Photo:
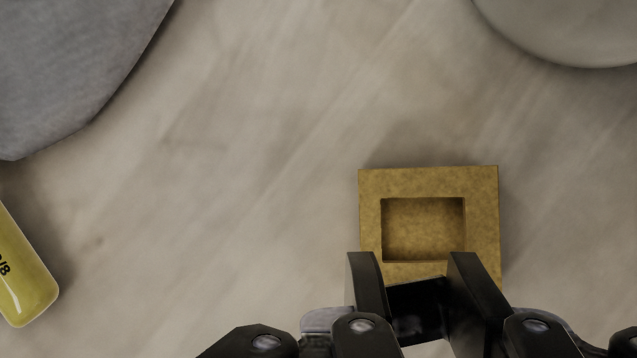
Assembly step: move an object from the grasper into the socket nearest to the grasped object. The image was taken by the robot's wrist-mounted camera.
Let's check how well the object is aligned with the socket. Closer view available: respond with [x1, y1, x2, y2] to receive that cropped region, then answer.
[250, 88, 520, 358]
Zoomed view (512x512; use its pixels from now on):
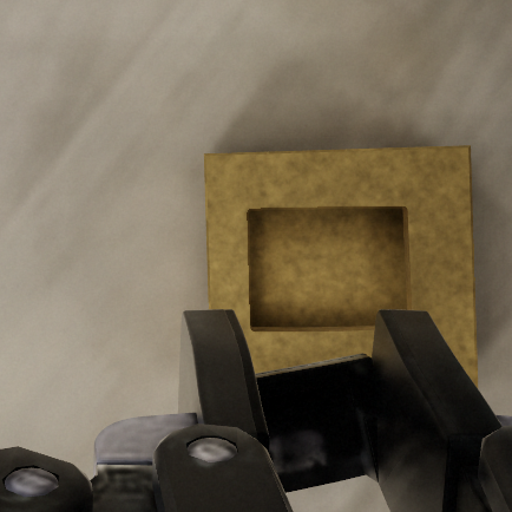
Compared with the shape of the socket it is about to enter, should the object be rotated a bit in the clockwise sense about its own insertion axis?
Yes
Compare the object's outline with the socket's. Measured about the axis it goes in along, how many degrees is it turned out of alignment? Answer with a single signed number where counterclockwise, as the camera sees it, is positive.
+10 degrees
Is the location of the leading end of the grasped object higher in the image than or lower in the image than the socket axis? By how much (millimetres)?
Lower, 20 mm
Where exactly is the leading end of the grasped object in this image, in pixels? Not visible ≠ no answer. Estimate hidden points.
[298, 425]
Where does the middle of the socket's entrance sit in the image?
[329, 268]
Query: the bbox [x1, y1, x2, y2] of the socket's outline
[246, 204, 412, 332]
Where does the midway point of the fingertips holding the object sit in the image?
[297, 372]
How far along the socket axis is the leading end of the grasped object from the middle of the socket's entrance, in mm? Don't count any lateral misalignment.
Unclear from nearly end-on: about 24 to 45 mm. A side view would help.
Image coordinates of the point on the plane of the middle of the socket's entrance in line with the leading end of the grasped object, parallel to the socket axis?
[288, 387]
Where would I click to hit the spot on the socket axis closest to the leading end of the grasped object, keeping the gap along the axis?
[346, 285]
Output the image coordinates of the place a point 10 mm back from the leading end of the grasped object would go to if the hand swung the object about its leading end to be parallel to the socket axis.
[303, 441]
